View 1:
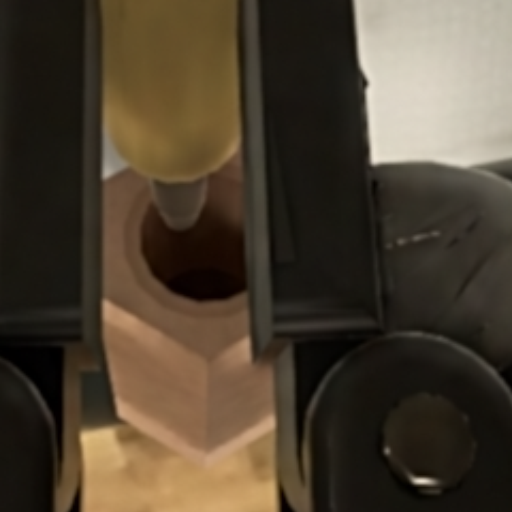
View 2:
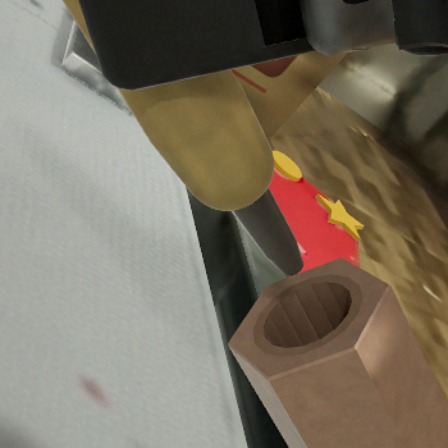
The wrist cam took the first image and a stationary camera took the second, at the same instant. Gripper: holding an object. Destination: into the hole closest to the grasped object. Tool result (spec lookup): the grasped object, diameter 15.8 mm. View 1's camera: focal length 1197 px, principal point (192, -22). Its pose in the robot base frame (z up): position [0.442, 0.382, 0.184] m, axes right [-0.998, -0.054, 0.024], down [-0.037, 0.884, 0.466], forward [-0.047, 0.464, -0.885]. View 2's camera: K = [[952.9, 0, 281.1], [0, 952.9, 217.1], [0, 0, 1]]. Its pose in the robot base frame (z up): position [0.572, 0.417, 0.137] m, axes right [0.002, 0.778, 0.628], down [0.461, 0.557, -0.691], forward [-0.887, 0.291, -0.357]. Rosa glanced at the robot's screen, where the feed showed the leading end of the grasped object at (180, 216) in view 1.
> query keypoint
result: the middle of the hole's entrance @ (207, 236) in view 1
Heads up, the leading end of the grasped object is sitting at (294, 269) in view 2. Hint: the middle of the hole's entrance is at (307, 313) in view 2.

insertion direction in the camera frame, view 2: [0.40, 0.78, 0.48]
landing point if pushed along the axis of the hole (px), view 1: (181, 255)
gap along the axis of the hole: 11 mm
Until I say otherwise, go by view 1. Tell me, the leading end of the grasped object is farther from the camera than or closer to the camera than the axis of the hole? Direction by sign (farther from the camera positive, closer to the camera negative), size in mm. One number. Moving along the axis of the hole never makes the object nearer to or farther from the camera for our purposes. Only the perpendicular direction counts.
-2
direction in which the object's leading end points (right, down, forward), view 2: [0.47, 0.75, 0.47]
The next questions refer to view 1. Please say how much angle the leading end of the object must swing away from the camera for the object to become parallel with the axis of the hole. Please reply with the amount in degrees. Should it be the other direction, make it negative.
4.1
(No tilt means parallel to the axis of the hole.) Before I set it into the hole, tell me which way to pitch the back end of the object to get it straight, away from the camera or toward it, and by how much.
Toward the camera by 4.1°
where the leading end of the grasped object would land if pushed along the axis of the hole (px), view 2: (321, 320)
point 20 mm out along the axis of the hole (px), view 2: (259, 224)
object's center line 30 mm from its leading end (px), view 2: (203, 125)
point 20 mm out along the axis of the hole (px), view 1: (208, 163)
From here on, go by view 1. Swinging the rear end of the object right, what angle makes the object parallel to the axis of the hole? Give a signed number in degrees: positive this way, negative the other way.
0.6
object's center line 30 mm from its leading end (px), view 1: (173, 65)
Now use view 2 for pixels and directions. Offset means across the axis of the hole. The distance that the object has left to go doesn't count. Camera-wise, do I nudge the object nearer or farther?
farther
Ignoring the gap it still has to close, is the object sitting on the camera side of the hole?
Yes
